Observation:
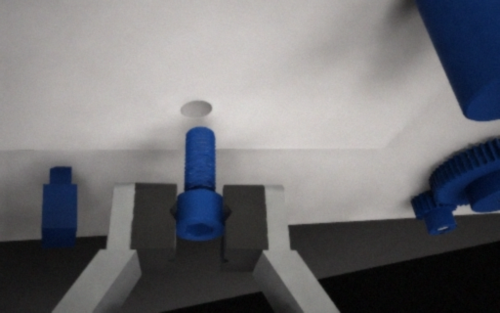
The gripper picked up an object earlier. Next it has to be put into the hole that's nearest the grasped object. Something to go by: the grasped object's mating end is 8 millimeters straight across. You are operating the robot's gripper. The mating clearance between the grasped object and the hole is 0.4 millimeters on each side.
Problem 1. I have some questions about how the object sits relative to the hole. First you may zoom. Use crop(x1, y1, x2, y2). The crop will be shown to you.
crop(110, 40, 330, 260)
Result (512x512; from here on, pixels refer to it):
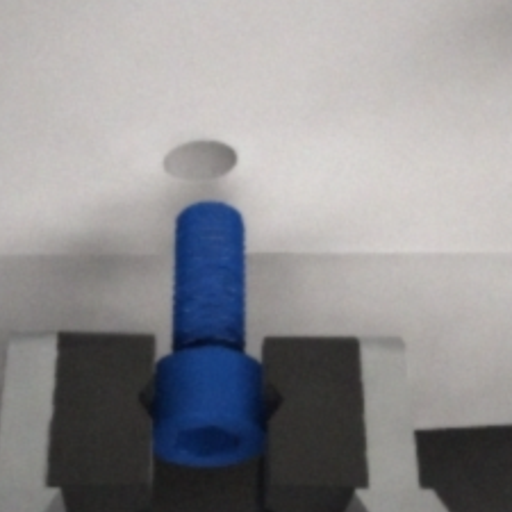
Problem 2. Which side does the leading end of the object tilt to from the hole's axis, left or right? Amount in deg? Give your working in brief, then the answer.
Leading end at (210, 222)
20 mm back along its center line: (208, 372)
If it were straight, that would be at (230, 379)
The difference has a component of 21.4 px left
At about 9.3 px/mm, that's 21.4 / 9.3 = 2.3 mm
Its rear end leans asin(2.3 / 20) = 7° that way, so its leading end points right
Answer: right, 7 deg
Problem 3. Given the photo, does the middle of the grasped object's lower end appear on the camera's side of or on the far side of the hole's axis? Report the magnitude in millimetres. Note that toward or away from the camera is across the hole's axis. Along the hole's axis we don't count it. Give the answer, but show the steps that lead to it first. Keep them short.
Leading end at (210, 222), hole at (200, 162)
Gap along the axis ≈ 10.4 mm
Pushed straight in, it lands at (200, 149)
Its miss has a component of 13.7 px towards the camera
Scale that way ≈ 4.61 px/mm
Offset = 13.7 / 4.61 = 3.0 mm
Answer: camera's side, 3.0 mm
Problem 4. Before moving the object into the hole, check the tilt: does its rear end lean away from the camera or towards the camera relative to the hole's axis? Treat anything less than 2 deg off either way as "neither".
towards
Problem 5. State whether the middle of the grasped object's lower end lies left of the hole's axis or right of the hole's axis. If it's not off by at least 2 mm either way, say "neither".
neither
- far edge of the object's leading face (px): (212, 242)
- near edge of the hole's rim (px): (197, 142)
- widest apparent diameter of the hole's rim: 73 px
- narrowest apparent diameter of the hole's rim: 41 px
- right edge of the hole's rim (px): (236, 158)
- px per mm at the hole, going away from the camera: 4.5
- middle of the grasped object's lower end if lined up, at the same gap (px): (209, 235)
